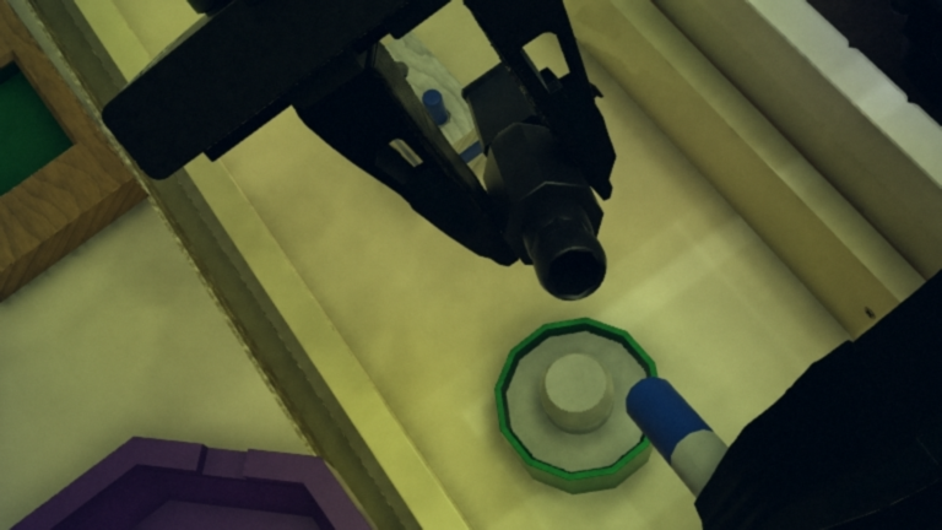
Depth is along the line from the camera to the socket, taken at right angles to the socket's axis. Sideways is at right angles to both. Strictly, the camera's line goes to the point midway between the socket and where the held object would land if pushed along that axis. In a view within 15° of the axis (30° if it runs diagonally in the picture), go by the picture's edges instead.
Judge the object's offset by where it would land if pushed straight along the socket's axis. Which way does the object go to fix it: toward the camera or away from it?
Toward the camera, 4.2 mm.
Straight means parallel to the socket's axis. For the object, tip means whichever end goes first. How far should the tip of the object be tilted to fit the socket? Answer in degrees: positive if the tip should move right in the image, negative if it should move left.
+11°
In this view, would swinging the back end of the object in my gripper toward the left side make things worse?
No
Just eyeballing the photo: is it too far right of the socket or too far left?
It's too far right.
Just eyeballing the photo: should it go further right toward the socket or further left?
It should go further left.
